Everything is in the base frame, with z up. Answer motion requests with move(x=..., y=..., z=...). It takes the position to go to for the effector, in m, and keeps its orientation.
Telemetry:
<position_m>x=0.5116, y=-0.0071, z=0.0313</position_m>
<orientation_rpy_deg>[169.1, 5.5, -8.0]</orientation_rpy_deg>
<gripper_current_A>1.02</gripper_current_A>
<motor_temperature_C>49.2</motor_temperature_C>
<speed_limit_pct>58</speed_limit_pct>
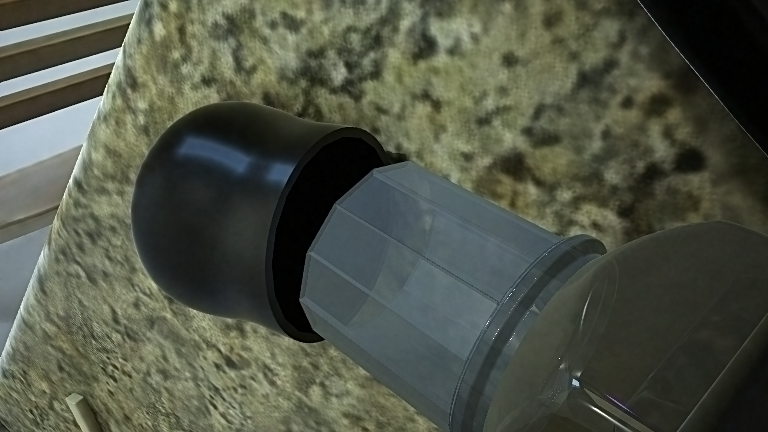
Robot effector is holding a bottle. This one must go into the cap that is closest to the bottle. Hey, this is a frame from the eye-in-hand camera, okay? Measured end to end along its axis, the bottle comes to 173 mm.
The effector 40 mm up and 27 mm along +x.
move(x=0.5386, y=-0.0071, z=0.0713)
